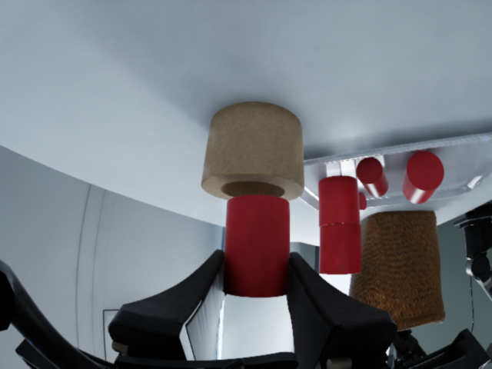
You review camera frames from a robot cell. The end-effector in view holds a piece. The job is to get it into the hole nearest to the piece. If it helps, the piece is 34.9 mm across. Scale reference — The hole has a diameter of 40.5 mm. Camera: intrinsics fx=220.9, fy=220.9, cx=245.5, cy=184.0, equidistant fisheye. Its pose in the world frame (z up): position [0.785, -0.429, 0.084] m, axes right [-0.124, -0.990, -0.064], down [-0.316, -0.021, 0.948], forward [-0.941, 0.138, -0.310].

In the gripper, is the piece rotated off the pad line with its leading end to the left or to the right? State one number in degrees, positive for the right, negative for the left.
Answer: 0
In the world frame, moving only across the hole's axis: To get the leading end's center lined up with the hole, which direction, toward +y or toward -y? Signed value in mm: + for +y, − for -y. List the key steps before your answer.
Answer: Move to the right ≈ -3.7 mm, along [-0.10, -1.00, 0.00]
Move away from the viewer ≈ 13.0 mm, along [-1.00, 0.10, 0.00]
y: -3.7 × -1.0 + 13.0 × 0.1 = 5.0 mm
=> +5.0
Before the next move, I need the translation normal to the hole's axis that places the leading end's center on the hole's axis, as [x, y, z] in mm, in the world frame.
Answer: [-12.6, 5.0, 0.0]
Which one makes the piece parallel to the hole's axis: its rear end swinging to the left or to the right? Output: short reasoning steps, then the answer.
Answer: Leading end at (258, 203)
30 mm back along its center line: (256, 257)
If it were straight, that would be at (255, 257)
The difference has a component of 1.7 px to the right
At about 1.87 px/mm, that's 1.7 / 1.87 = 0.9 mm
Its rear end leans asin(0.9 / 30) = 2° that way, so its leading end points to the left
=> left
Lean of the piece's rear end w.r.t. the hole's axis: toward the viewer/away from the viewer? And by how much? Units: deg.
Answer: toward, 1°
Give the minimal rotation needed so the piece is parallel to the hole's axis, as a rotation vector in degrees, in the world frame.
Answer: [-2, -1, 0]
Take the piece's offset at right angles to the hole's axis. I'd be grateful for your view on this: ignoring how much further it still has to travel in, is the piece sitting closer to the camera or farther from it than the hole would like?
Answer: closer
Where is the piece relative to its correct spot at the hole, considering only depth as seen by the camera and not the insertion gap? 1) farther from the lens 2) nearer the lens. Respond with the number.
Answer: 2
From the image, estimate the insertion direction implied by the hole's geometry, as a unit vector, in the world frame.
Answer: [0.00, 0.00, -1.00]
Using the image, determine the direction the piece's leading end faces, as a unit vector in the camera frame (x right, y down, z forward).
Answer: [0.03, -0.94, 0.33]
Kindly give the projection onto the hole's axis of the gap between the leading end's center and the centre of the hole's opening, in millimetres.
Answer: 10.4 mm
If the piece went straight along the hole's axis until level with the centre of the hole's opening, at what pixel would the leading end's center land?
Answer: (259, 185)
